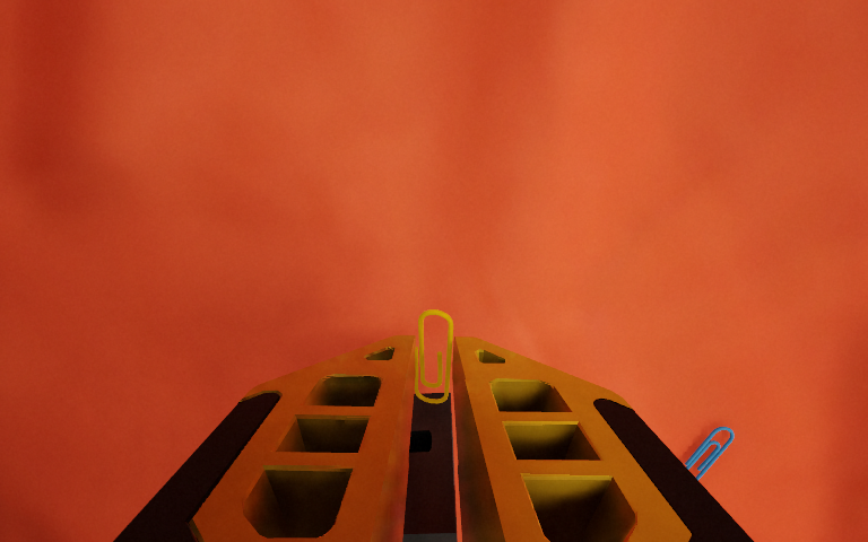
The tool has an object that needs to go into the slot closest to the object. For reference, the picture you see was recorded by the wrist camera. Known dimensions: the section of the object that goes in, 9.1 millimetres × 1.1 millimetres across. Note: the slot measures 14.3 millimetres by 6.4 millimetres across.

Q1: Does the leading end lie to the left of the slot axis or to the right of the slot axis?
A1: Right

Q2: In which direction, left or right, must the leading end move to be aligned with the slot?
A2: Left

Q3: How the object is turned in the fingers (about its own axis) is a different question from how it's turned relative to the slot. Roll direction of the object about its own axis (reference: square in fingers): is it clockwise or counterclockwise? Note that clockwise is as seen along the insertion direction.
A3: Clockwise

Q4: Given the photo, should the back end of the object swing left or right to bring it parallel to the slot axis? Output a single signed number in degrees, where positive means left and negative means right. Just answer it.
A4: +3

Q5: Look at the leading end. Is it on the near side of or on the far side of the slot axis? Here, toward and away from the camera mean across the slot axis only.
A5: Far side

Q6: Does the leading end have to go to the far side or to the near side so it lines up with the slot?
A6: Near side

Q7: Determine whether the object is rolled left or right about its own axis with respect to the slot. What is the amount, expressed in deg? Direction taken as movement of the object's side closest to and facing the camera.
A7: Left, 10 deg

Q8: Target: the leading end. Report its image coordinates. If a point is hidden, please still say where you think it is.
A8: (431, 402)

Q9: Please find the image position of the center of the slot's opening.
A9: (407, 441)

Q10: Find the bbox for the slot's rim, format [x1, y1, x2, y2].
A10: [381, 430, 432, 453]

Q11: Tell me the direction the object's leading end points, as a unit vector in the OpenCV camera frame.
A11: [-0.01, 0.76, 0.65]

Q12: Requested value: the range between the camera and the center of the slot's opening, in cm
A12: 12.7 cm

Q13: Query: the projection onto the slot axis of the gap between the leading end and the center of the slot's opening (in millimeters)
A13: 15.7 mm

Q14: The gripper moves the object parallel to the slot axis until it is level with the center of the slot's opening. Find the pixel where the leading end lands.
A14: (434, 433)

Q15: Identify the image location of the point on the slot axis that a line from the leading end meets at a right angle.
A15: (401, 411)
